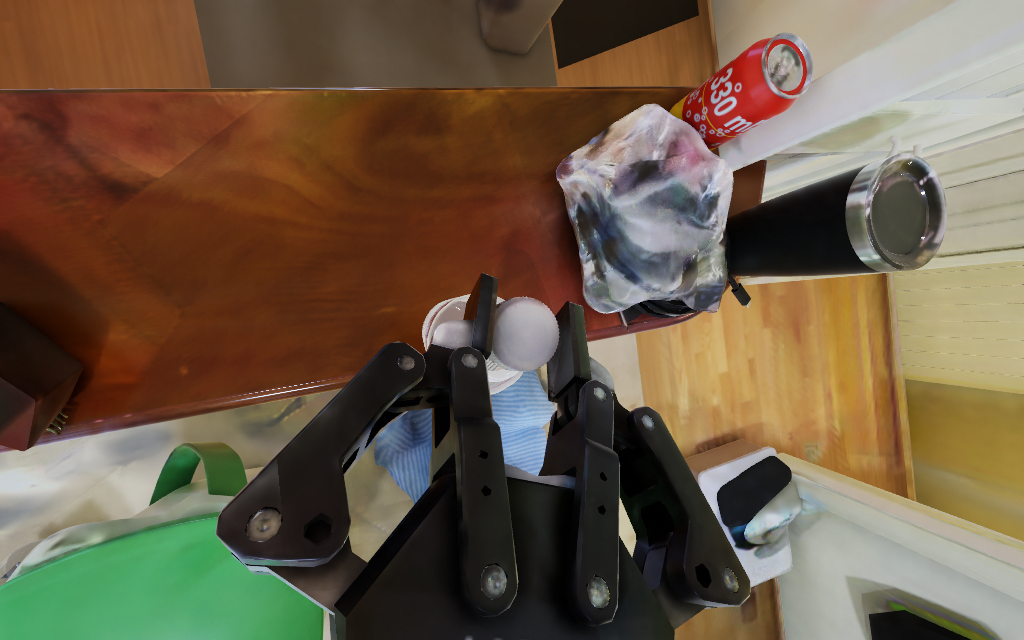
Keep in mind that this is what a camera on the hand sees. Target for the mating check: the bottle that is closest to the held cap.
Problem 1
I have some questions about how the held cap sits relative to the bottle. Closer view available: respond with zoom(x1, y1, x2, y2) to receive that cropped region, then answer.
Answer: zoom(410, 240, 580, 410)
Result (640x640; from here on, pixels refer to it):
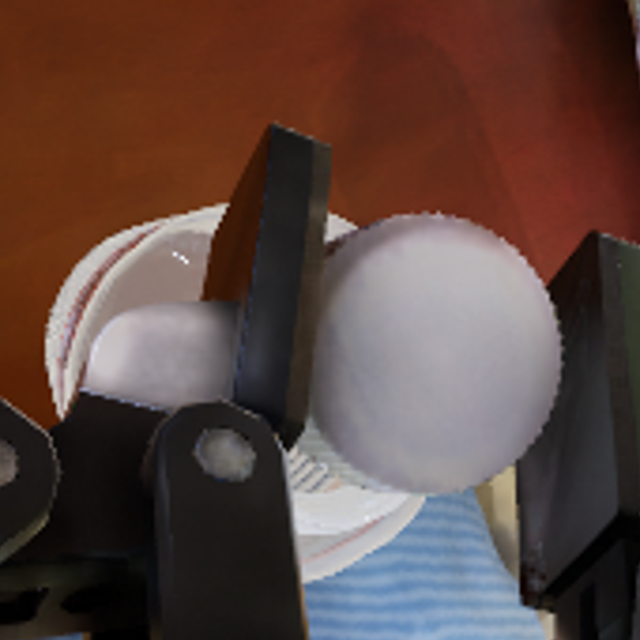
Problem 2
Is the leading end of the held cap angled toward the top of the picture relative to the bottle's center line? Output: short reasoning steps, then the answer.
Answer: Leading end at [391, 358]
10 mm back along its center line: [419, 354]
If it were straight, that would be at [416, 363]
The difference has a component of 9.3 px toward the top of the picture
At about 9.39 px/mm, that's 9.3 / 9.39 = 1.0 mm
Its rear end leans asin(1.0 / 10) = 6° that way, so its leading end points toward the bottom of the picture
Answer: No
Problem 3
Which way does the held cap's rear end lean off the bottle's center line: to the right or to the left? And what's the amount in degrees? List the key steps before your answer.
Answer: Leading end at [391, 358]
10 mm back along its center line: [419, 354]
If it were straight, that would be at [416, 363]
The difference has a component of 2.5 px to the right
At about 9.01 px/mm, that's 2.5 / 9.01 = 0.3 mm
Its rear end leans asin(0.3 / 10) = 2° that way, so its leading end points to the left
Answer: 2 degrees right
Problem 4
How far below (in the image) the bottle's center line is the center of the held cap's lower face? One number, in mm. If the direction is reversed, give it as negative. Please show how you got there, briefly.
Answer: Leading end at [391, 358], bottle at [342, 431]
Gap along the axis ≈ 22.1 mm
Pushed straight on, it lands at [346, 348]
Its miss has a component of 82.4 px toward the top of the picture
Scale that way ≈ 7.79 px/mm
Offset = 82.4 / 7.79 = 10.6 mm
Answer: -10.6
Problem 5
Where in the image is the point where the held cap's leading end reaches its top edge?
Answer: [388, 224]
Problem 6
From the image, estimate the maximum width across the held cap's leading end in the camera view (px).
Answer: 267
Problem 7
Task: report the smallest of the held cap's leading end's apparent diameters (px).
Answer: 255
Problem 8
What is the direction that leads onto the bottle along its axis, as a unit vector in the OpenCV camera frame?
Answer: [-0.26, -0.02, 0.97]
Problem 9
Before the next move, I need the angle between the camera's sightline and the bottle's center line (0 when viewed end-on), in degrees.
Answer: 15
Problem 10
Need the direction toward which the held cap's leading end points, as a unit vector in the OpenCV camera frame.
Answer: [-0.29, 0.08, 0.95]
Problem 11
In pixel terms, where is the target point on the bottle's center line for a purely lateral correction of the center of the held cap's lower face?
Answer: [388, 451]
